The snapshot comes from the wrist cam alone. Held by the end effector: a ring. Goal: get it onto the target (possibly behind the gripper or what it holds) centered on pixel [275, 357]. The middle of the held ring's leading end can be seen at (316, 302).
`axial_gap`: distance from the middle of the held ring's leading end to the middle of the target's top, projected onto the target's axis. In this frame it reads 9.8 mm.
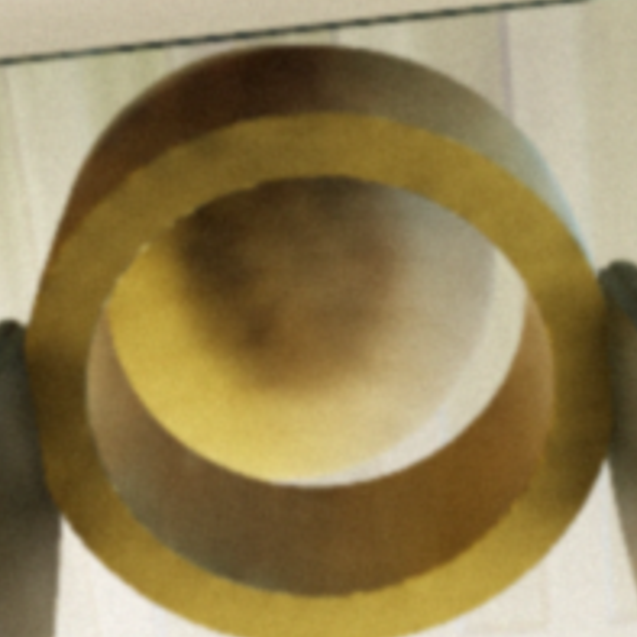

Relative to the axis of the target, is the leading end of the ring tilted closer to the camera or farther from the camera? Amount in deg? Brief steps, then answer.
Leading end at (316, 302)
10 mm back along its center line: (318, 360)
If it were straight, that would be at (318, 360)
The difference has a component of 0.2 px closer to the camera
At about 12.65 px/mm, that's 0.2 / 12.65 = 0.0 mm
Its tail end leans asin(0.0 / 10) = 0° that way
Answer: 0°

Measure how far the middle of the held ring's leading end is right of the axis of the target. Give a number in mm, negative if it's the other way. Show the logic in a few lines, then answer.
Leading end at (316, 302), target at (275, 357)
Gap along the axis ≈ 9.8 mm
Pushed straight on, it lands at (314, 251)
Its miss has a component of 40.0 px right
Scale that way ≈ 12.12 px/mm
Offset = 40.0 / 12.12 = 3.3 mm
Answer: +3.3

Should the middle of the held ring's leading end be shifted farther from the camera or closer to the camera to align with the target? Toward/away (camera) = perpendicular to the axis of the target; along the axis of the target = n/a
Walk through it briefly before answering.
Leading end at (316, 302), target at (275, 357)
Gap along the axis ≈ 9.8 mm
Pushed straight on, it lands at (314, 251)
Its miss has a component of 104.8 px closer to the camera
Scale that way ≈ 11.06 px/mm
Offset = 104.8 / 11.06 = 9.5 mm
Answer: Farther

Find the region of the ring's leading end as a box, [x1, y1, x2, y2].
[48, 44, 585, 535]

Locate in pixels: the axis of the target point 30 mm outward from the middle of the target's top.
(272, 554)

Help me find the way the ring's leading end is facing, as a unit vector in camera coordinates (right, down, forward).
[0.01, -0.33, 0.94]

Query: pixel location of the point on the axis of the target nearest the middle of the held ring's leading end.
(274, 412)

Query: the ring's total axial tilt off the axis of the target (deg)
0
